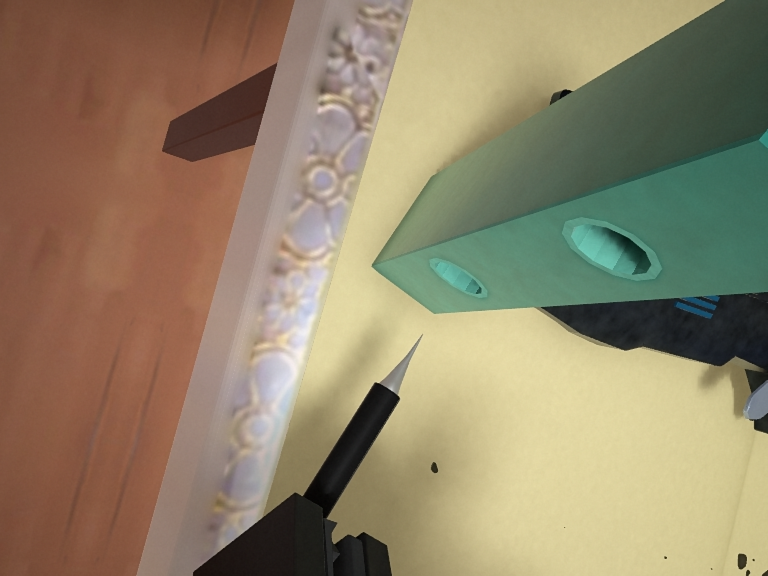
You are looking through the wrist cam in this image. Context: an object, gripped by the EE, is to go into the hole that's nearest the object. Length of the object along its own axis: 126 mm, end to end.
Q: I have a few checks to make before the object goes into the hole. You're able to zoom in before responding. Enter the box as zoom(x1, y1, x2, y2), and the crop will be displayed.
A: zoom(340, 210, 570, 440)
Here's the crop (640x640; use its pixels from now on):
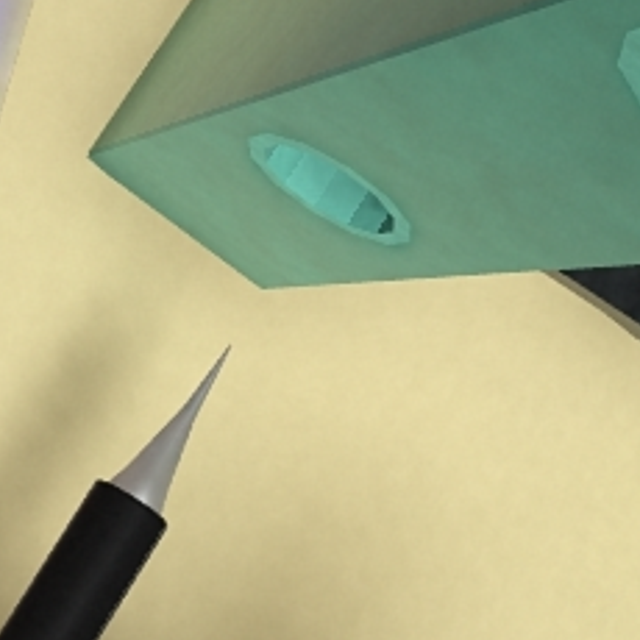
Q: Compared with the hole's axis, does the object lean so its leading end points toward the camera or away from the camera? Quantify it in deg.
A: 0°
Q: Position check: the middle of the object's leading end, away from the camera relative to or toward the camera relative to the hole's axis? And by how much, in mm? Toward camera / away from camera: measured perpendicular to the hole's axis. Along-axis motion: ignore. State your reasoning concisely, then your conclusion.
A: Leading end at [231, 344], hole at [328, 190]
Gap along the axis ≈ 15.5 mm
Pushed straight in, it lands at [335, 180]
Its miss has a component of 11.8 px toward the camera
Scale that way ≈ 3.82 px/mm
Offset = 11.8 / 3.82 = 3.1 mm
Answer: Toward, 3.1 mm
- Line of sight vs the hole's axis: 73°
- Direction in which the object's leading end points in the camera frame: [0.53, -0.81, 0.23]
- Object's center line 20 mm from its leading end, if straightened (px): [88, 569]
